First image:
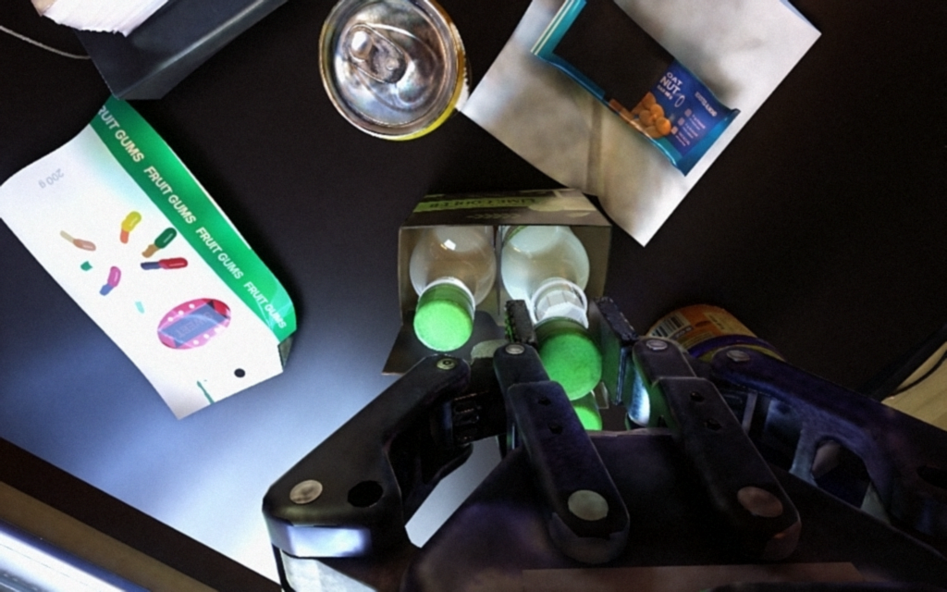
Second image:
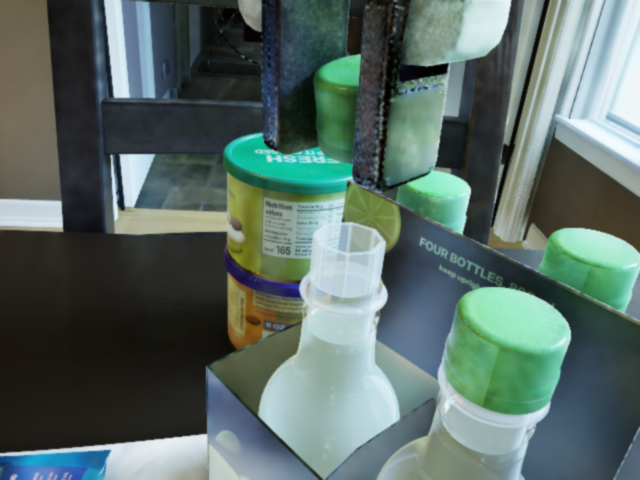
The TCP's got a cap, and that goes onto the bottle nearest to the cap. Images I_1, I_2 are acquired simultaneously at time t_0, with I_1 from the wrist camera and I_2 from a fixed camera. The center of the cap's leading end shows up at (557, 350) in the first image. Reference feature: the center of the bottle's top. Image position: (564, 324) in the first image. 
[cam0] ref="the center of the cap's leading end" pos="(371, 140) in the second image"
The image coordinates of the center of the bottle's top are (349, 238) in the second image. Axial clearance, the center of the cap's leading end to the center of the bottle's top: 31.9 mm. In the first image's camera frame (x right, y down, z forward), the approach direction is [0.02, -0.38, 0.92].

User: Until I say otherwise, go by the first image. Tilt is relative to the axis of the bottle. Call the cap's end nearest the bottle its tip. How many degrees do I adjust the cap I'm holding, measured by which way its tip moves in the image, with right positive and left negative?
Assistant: 5°
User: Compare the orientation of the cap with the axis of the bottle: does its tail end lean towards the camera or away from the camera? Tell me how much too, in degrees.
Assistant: Towards, 11°
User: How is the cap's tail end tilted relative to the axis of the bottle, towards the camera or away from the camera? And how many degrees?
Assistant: Towards, 11°
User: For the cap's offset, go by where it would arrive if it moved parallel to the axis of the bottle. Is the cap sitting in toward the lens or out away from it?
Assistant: in
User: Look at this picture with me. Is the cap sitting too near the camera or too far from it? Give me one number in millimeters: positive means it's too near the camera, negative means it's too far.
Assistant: +7 mm
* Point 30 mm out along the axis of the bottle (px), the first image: (576, 359)
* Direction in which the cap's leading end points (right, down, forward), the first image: [0.00, -0.18, 0.98]
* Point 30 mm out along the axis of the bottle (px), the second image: (360, 136)
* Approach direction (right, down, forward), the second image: [-0.08, 0.88, 0.47]
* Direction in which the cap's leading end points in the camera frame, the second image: [0.10, 0.81, 0.58]
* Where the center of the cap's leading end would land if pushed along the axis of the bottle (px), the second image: (357, 254)
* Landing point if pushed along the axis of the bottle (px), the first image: (546, 313)
